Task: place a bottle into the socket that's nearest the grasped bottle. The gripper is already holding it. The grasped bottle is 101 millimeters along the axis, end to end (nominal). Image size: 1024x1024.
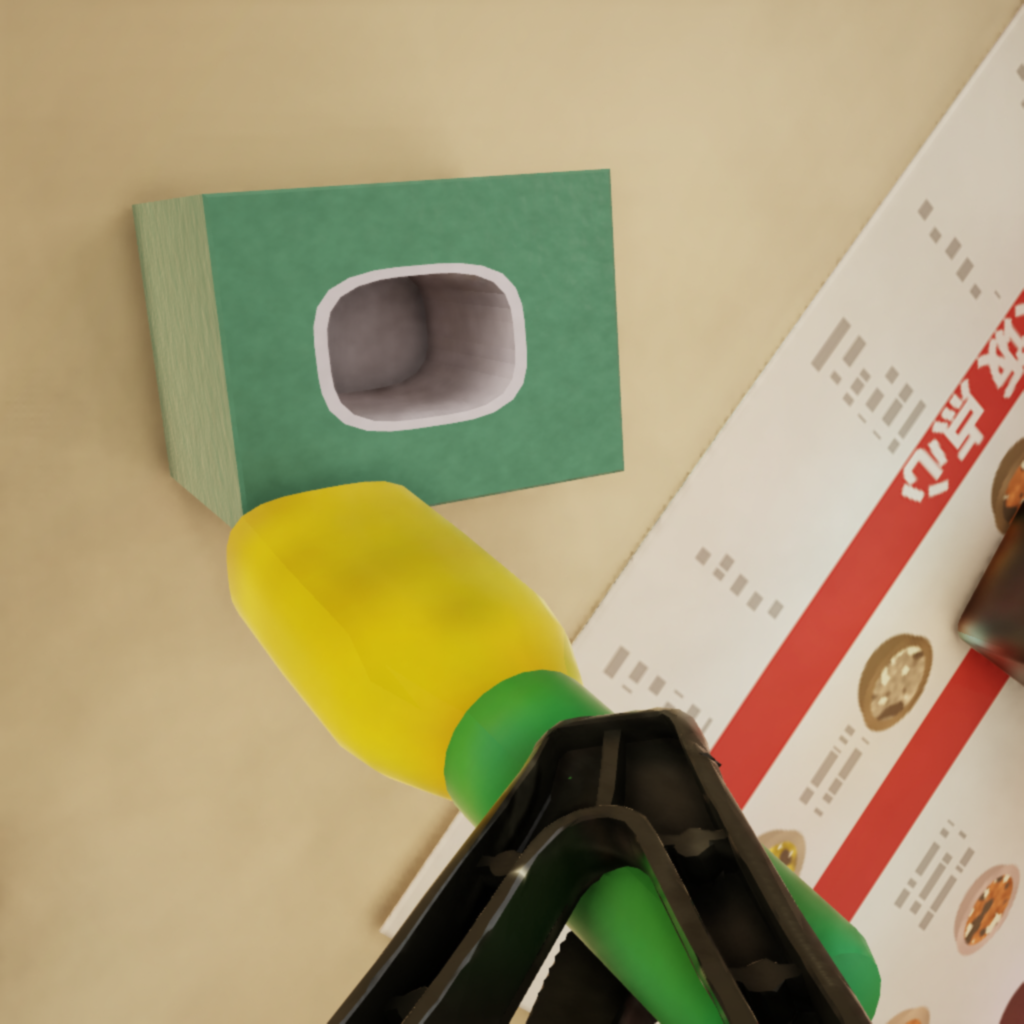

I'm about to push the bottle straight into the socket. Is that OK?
No. Tilt the bottle's tail end 8° up in the image and 8° closer to the camera, pivoting on its leading end. Shift the bottle 34 mm up in the image and 10 mm farther from the camera. Then guide it straight in.

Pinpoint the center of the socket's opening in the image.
[424, 347]

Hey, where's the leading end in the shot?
[322, 547]

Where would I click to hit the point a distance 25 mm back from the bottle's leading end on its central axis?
[397, 624]

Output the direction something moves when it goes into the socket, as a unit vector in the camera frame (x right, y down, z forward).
[-0.44, -0.19, 0.87]

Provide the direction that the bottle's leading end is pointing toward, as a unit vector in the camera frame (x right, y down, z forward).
[-0.50, -0.36, 0.79]

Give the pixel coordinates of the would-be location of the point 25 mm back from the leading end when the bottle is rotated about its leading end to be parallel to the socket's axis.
[385, 592]

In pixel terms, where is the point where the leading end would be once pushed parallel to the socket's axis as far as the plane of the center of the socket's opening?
[286, 522]

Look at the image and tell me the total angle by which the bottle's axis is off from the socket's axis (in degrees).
11
